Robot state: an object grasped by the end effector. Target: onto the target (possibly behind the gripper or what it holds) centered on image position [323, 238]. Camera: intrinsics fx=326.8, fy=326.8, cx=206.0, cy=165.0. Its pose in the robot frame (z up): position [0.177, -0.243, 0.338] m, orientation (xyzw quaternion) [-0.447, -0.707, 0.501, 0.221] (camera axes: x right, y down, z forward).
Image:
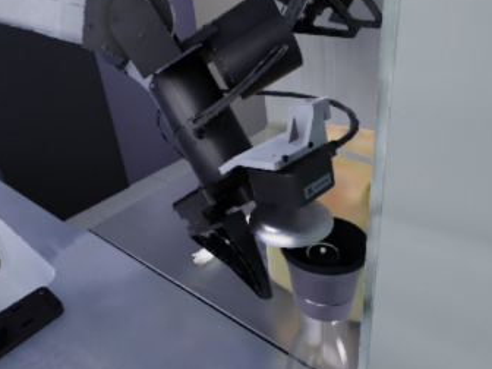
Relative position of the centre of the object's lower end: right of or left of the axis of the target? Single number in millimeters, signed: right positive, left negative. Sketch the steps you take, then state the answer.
Leading end at (289, 221), target at (323, 238)
Gap along the axis ≈ 3.7 mm
Pushed straight on, it lands at (289, 225)
Its miss has a component of 33.1 px left
Scale that way ≈ 1.41 px/mm
Offset = 33.1 / 1.41 = 23.5 mm
So: -23.5
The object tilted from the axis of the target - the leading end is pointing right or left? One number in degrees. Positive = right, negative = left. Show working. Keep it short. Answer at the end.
Leading end at (289, 221)
10 mm back along its center line: (288, 210)
If it were straight, that would be at (289, 209)
The difference has a component of 0.3 px left
At about 1.36 px/mm, that's 0.3 / 1.36 = 0.2 mm
Its tail end leans asin(0.2 / 10) = 1° that way, so its leading end points right
So: 1
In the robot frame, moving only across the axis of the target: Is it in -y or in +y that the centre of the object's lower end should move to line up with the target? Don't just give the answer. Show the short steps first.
Move right ≈ 23.5 mm, along [-0.27, 0.96, 0.00]
Move away from the camera ≈ -15.6 mm, along [-0.96, -0.27, 0.00]
y: 23.5 × 0.96 + -15.6 × -0.27 = 26.8 mm
So: +y
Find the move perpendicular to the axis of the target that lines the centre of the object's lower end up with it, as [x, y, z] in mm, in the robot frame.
[8.7, 26.8, 0.0]
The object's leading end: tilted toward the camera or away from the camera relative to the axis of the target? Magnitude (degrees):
Away, 1°
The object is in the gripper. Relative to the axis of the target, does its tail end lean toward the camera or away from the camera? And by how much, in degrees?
Toward, 1°
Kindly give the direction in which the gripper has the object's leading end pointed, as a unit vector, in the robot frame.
[-0.03, 0.02, -1.00]
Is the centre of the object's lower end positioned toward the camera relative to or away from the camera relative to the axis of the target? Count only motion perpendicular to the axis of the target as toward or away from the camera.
Away
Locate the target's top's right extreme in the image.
(371, 241)
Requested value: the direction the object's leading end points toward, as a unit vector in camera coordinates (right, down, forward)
[0.16, 0.90, 0.41]
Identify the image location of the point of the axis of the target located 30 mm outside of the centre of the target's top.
(323, 202)
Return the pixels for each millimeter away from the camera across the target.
0.9
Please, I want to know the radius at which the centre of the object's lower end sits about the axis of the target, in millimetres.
28.2 mm
